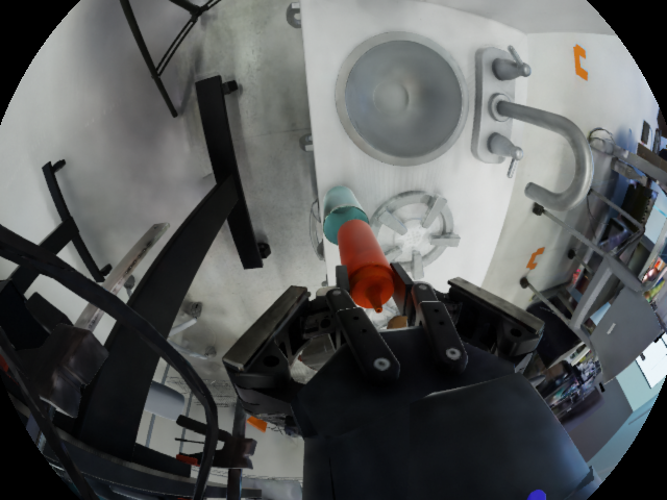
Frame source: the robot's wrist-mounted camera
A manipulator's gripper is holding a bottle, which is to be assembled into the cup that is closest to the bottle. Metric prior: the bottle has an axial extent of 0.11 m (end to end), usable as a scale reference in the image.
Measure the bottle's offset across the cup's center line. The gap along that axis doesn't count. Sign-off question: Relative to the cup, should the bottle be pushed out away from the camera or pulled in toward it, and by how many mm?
In toward the camera, 2.7 mm

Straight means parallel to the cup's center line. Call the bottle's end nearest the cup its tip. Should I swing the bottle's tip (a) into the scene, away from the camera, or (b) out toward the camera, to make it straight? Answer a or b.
b

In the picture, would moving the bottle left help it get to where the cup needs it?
Yes

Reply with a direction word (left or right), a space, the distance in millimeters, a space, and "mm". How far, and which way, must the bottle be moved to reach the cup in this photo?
left 5.8 mm
